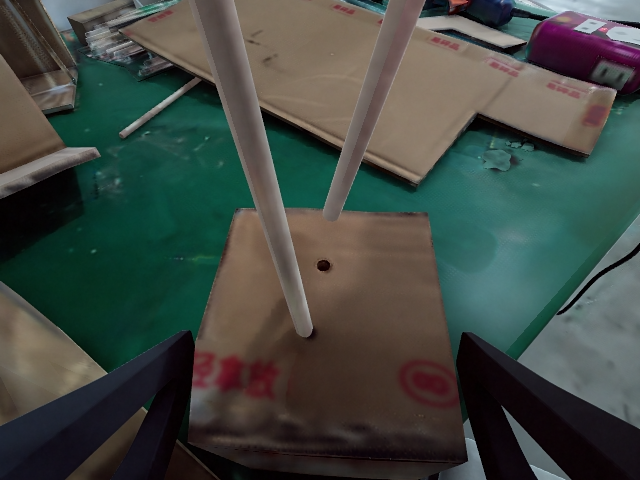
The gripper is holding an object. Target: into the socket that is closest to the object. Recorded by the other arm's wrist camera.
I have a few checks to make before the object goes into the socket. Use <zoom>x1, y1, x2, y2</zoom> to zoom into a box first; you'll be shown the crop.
<zoom>200, 80, 440, 320</zoom>
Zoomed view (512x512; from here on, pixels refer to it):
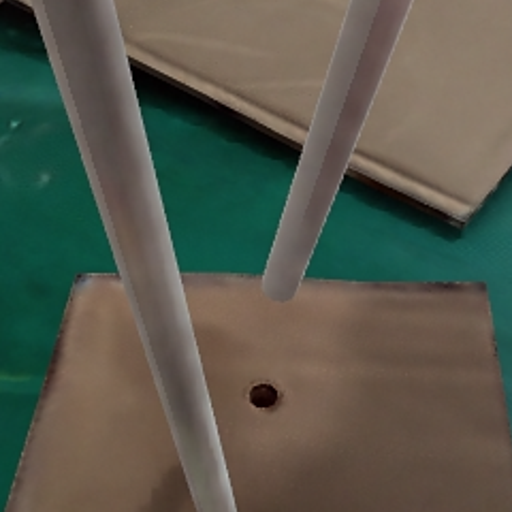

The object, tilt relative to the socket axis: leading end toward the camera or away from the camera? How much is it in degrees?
Away, 11.6 degrees

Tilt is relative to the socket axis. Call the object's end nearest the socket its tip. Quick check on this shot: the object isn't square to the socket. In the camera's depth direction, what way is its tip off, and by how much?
Away from the camera, 11.6°

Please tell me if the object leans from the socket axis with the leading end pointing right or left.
Left

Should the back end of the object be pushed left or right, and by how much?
Left, 10.6°

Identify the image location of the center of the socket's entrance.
[263, 396]

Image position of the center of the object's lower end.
[278, 289]

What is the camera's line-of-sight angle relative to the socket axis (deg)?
35.2 degrees

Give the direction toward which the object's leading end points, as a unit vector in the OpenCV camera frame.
[-0.16, 0.46, 0.87]

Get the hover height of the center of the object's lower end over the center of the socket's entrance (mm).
23 mm

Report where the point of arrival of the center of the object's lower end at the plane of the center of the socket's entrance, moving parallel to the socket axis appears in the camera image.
[278, 392]

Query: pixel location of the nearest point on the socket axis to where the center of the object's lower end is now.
[260, 293]
